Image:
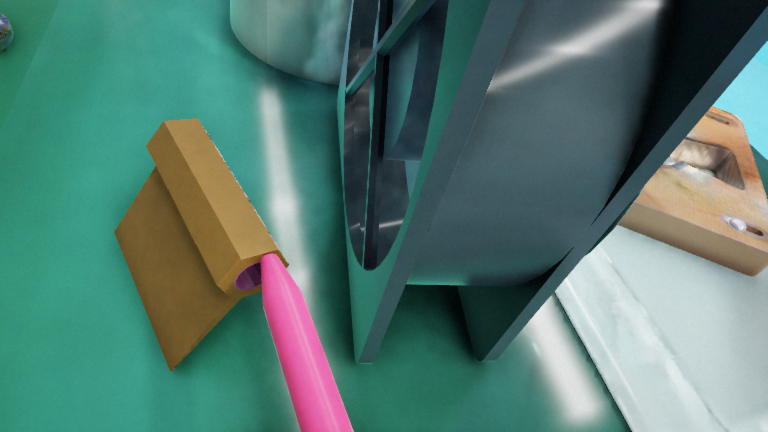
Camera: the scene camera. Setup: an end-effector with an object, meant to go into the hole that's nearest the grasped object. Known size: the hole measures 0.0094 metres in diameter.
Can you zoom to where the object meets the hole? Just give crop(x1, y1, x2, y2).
crop(150, 160, 390, 400)
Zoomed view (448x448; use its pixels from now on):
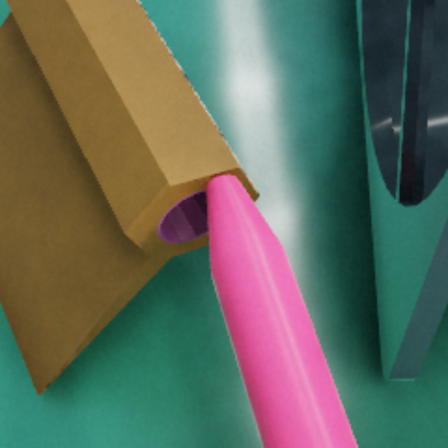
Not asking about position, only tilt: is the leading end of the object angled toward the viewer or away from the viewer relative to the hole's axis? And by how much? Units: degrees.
Away, 8°
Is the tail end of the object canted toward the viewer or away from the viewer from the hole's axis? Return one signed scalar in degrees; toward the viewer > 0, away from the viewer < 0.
8
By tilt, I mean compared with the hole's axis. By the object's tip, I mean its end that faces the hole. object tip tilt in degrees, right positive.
9
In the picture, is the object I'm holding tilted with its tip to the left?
No
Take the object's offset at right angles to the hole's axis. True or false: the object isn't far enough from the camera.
True
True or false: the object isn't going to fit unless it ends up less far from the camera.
False
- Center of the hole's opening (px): x=196, y=215
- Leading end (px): x=222, y=186
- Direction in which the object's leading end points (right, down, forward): [-0.40, -0.68, 0.62]
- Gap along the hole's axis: 1.0 mm
